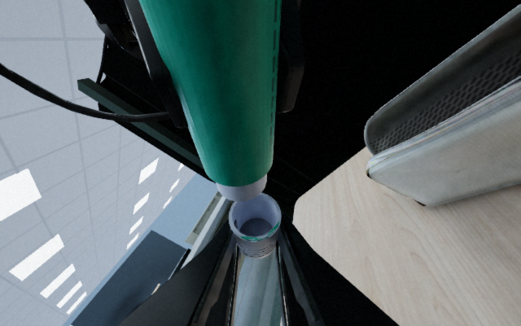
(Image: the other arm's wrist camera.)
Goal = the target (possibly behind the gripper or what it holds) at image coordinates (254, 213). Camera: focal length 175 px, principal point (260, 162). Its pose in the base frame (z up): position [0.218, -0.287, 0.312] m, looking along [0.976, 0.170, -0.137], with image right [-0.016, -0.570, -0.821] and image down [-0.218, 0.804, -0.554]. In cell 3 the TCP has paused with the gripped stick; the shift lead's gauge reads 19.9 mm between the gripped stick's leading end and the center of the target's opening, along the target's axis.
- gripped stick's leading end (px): (241, 179)
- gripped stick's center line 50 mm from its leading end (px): (217, 22)
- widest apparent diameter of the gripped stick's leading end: 50 px
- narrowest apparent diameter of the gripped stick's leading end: 39 px
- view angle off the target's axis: 26°
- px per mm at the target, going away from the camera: 2.0
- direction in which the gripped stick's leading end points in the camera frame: [0.01, 0.67, 0.74]
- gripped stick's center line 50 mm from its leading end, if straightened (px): (217, 23)
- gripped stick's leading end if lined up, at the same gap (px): (252, 189)
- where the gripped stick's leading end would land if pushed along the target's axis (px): (245, 204)
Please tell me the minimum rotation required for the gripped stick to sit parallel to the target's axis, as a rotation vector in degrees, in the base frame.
[0, 0, 0]
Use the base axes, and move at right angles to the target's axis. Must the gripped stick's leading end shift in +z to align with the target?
no
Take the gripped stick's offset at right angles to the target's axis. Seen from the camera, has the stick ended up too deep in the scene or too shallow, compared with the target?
Too deep
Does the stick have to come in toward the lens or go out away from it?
in
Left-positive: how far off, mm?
3.9 mm
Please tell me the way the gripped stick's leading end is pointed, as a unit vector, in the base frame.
[0.57, 0.66, -0.49]
